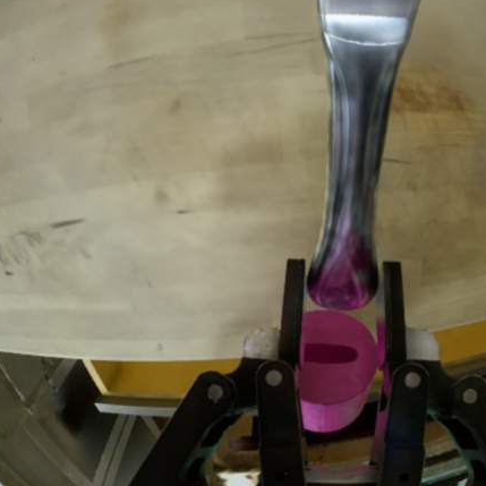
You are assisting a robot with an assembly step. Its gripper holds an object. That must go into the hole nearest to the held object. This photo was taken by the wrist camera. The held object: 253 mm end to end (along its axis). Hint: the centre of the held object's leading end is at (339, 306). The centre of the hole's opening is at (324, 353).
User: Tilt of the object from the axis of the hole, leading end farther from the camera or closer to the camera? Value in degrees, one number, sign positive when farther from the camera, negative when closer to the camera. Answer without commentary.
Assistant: 14
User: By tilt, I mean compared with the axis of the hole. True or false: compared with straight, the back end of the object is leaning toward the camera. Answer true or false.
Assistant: true
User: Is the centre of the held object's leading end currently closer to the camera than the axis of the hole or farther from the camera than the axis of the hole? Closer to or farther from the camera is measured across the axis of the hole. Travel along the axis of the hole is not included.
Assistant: farther
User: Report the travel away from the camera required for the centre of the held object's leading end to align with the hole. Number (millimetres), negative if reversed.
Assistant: -13.4
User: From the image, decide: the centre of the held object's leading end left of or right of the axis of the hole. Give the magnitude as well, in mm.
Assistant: 5.7 mm right
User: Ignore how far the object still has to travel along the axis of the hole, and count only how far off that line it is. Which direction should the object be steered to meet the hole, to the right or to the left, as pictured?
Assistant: It should be steered to the left.
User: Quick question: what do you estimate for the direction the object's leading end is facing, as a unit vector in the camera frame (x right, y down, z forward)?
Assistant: [0.01, 0.56, 0.83]
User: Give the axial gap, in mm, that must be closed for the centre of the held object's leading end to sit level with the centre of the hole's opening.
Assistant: 21.4 mm
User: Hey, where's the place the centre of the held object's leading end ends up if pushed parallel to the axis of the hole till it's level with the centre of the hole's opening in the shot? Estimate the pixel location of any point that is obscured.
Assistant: (337, 330)
